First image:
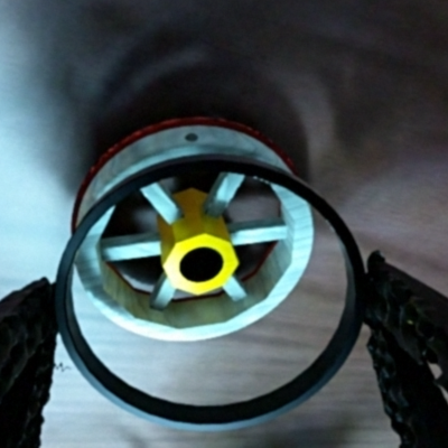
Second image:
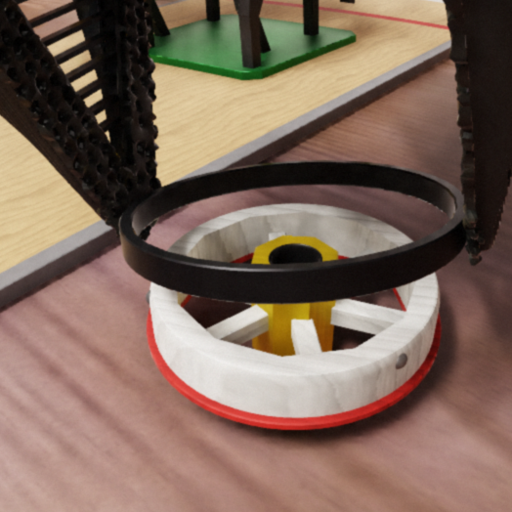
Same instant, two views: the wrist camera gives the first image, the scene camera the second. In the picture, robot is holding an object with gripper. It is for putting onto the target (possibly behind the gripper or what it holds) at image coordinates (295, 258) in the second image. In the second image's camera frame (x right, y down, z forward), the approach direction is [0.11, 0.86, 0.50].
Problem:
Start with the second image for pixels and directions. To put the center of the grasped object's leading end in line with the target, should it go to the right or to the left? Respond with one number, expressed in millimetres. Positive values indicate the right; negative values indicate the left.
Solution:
0

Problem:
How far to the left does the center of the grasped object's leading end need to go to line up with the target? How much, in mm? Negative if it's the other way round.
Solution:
0

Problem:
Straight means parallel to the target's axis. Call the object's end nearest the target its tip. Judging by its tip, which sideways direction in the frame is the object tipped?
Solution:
Right

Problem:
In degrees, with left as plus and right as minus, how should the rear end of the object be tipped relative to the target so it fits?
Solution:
-3°

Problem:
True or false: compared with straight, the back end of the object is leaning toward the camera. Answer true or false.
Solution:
false

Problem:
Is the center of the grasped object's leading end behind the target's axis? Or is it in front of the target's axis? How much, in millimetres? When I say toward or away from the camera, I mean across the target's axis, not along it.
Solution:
2 mm in front

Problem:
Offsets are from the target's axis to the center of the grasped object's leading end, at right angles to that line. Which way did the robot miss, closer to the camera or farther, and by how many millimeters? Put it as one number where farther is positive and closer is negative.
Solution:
-2 mm

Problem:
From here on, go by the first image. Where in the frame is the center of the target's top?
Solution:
(201, 265)

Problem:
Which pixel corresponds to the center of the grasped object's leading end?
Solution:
(210, 296)

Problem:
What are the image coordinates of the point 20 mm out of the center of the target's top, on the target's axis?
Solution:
(216, 324)

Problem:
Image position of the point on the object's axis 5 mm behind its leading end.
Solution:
(211, 308)

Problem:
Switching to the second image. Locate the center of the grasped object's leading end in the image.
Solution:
(294, 228)

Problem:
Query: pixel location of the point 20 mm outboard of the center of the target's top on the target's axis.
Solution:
(295, 177)

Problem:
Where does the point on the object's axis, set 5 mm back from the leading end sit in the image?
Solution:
(293, 205)

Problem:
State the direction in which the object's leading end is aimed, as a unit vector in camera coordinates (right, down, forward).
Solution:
[0.12, 0.95, 0.30]

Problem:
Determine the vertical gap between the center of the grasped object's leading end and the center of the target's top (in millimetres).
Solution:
9

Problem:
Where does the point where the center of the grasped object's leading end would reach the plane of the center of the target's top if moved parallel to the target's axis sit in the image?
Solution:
(294, 264)

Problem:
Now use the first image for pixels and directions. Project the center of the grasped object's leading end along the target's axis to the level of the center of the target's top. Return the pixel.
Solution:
(203, 272)
